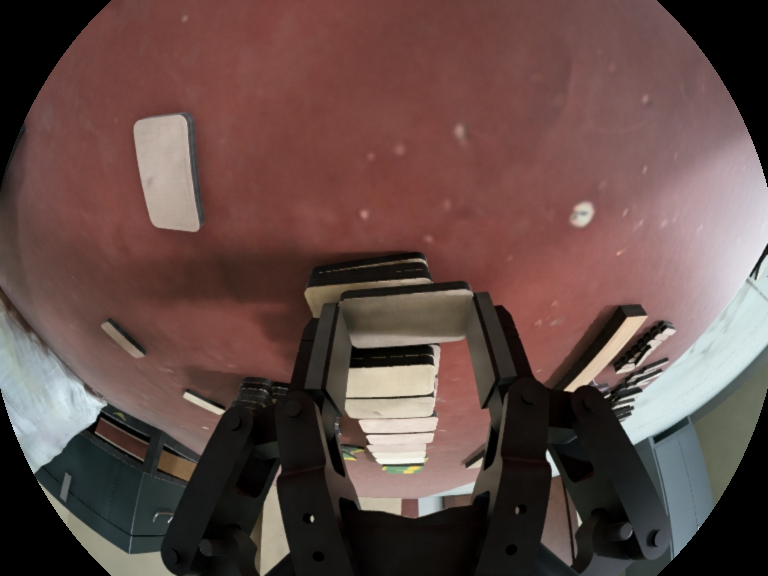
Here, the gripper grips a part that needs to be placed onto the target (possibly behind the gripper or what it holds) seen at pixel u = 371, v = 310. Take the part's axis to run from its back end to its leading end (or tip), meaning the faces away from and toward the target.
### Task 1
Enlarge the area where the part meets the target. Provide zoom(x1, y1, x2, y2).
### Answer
zoom(230, 230, 560, 560)
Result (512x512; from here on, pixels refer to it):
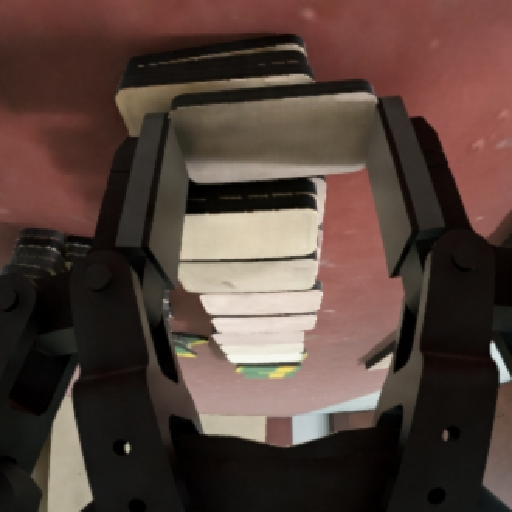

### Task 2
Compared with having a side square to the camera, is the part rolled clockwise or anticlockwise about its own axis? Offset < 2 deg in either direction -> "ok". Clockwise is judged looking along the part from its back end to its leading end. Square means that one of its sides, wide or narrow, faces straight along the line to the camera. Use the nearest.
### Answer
ok

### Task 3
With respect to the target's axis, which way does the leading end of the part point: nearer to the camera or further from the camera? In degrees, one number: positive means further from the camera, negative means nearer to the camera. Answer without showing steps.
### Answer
+1

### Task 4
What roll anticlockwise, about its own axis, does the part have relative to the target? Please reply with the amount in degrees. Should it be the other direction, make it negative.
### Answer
0
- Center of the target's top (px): [219, 125]
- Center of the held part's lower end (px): [274, 129]
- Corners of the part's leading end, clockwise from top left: [166, 94], [374, 76], [364, 156], [191, 170]
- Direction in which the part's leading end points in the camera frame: [0.02, -0.66, 0.75]
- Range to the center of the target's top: 10.5 cm

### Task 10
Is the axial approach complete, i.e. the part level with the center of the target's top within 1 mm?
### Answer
Yes
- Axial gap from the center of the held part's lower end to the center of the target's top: 0.5 mm
